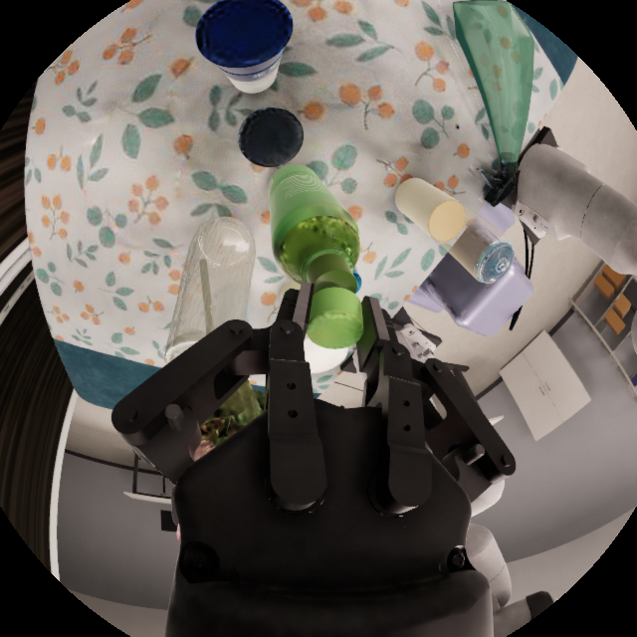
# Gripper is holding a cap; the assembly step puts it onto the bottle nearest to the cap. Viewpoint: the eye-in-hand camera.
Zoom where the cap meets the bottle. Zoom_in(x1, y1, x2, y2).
zoom_in(280, 250, 390, 360)
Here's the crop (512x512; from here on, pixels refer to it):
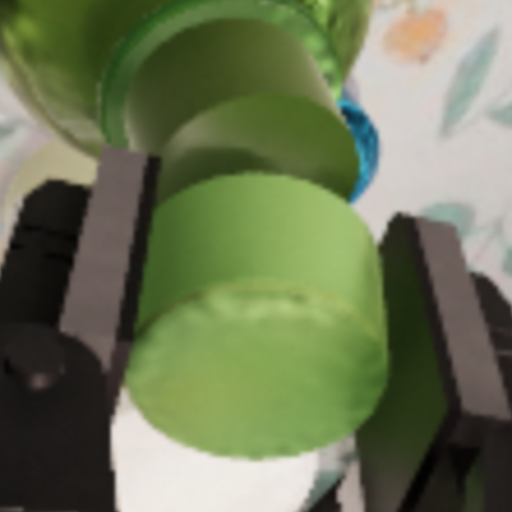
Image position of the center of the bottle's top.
[254, 185]
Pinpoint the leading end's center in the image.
[255, 269]
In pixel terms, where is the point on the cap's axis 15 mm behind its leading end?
[255, 364]
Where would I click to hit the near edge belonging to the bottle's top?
[225, 101]
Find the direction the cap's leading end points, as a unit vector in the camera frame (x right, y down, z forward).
[0.04, -0.72, 0.69]
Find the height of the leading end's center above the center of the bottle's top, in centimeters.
0.81 cm
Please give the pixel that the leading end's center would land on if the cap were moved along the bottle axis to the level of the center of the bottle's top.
[239, 224]
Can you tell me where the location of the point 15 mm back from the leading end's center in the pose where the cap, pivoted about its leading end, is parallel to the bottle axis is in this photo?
[287, 362]
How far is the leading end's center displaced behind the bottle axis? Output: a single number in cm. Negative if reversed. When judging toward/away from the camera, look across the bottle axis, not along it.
+0.52
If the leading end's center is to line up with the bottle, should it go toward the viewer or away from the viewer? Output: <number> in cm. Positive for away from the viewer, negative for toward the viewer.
-0.52
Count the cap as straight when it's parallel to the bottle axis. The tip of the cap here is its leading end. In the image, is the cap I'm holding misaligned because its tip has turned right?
Yes
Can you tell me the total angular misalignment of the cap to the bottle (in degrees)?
13 degrees
